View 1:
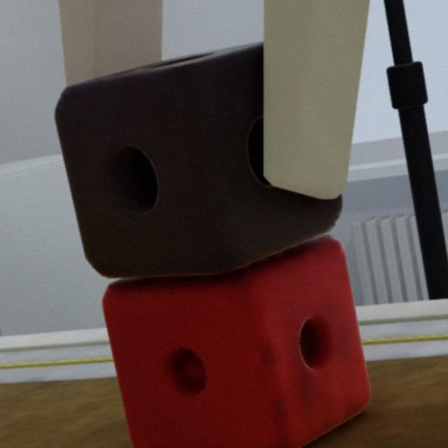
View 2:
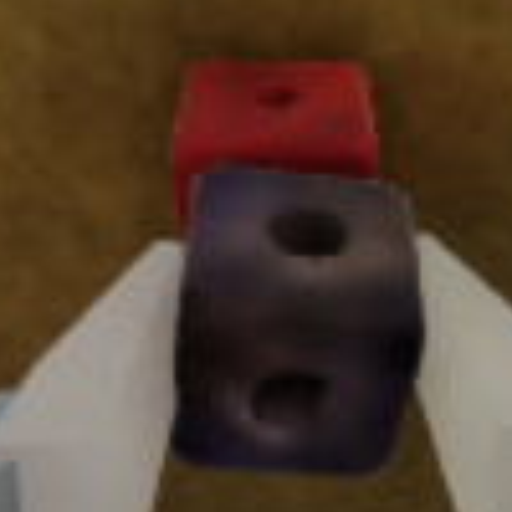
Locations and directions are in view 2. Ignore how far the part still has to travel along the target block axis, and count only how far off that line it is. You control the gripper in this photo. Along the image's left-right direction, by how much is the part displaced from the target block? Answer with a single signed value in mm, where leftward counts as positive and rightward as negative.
-2.2 mm

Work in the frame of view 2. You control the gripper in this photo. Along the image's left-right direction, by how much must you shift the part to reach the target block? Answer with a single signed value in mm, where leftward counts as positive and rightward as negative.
+2.2 mm

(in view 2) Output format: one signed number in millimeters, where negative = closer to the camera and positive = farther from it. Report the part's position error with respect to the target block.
3.6

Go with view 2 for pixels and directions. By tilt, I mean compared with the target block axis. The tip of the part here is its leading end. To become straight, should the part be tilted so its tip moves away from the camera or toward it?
It should be tilted so its tip moves away from the camera.

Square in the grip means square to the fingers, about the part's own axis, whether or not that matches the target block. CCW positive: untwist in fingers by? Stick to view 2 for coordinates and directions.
+9°

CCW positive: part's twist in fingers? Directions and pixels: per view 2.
-9°

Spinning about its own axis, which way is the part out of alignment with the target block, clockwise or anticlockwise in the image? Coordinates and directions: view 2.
It's out clockwise.

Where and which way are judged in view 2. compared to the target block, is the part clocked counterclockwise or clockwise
clockwise

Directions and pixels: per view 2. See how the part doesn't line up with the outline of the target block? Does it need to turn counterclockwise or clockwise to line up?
counterclockwise
